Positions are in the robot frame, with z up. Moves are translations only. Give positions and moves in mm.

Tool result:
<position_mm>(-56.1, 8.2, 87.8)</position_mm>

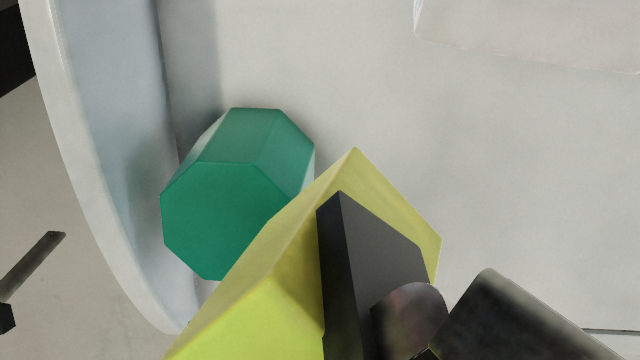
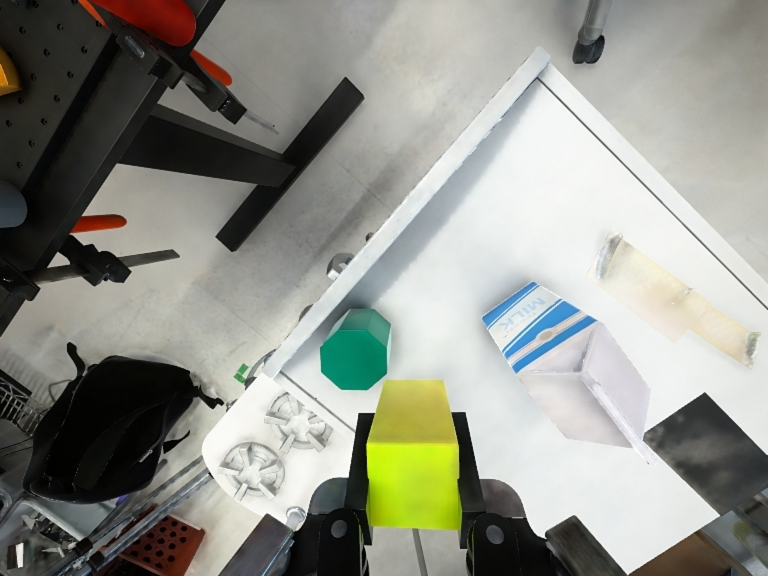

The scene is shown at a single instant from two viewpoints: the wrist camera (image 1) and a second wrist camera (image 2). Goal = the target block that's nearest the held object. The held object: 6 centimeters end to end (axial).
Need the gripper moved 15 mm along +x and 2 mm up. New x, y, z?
(-41.1, 8.2, 89.8)
